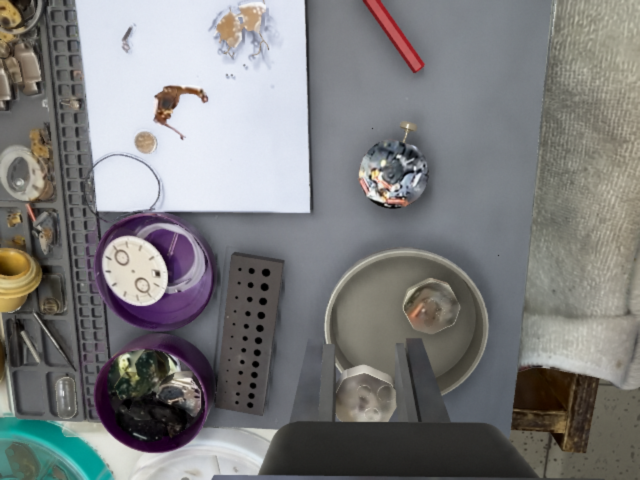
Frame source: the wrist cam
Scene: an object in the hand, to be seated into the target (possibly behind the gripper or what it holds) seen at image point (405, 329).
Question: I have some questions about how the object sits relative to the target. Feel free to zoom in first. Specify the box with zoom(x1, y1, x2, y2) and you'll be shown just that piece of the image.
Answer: zoom(120, 90, 510, 480)
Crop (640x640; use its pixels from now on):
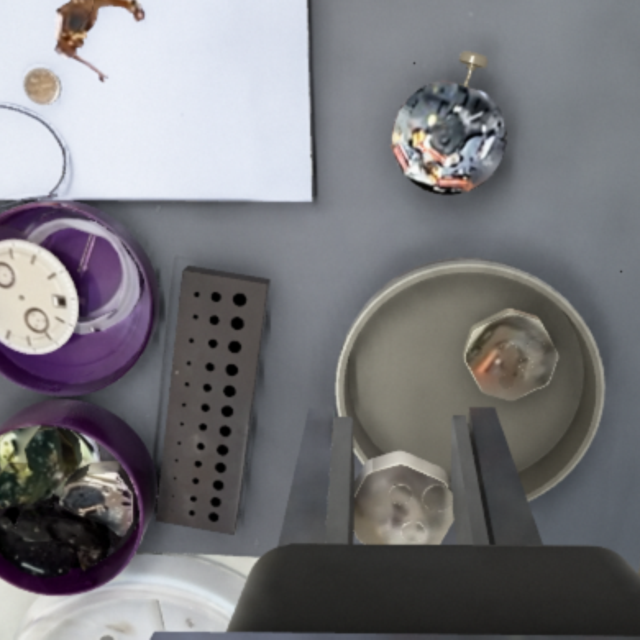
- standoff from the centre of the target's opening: 74.7 mm
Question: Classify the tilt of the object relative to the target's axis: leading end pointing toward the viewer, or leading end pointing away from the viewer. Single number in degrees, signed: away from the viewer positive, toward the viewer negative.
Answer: -4.4
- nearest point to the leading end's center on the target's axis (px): (511, 562)
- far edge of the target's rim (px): (484, 506)
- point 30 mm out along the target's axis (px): (481, 444)
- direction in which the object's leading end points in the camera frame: [0.05, -0.28, 0.96]
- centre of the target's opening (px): (468, 392)
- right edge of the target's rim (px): (596, 376)
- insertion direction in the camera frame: [0.07, -0.21, 0.98]
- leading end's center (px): (400, 498)
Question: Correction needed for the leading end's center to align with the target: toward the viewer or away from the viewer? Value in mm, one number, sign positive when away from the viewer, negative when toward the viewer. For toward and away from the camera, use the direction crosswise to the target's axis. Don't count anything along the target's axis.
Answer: 14.0
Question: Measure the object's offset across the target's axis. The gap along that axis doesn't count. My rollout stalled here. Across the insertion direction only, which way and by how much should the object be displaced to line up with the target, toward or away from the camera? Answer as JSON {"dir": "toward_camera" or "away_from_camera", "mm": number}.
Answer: {"dir": "away_from_camera", "mm": 14.0}
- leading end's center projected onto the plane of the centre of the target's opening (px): (396, 350)
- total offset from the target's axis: 21.7 mm
